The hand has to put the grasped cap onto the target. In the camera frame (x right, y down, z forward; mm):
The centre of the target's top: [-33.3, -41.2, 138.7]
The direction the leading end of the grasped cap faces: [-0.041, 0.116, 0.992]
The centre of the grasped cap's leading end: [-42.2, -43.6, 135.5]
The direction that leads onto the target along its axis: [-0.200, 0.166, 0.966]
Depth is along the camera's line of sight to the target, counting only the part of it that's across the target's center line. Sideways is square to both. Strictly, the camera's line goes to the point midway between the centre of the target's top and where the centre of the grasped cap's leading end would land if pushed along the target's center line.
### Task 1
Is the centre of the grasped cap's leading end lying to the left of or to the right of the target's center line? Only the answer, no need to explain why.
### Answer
left

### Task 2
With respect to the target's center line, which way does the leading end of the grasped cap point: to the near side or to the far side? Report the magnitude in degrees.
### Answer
far side, 1.5 degrees

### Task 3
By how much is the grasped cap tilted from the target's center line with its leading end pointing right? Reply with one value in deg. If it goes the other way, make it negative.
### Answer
9.6

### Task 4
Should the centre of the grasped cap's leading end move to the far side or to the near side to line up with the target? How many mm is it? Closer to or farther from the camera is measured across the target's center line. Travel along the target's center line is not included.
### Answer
near side, 3.4 mm
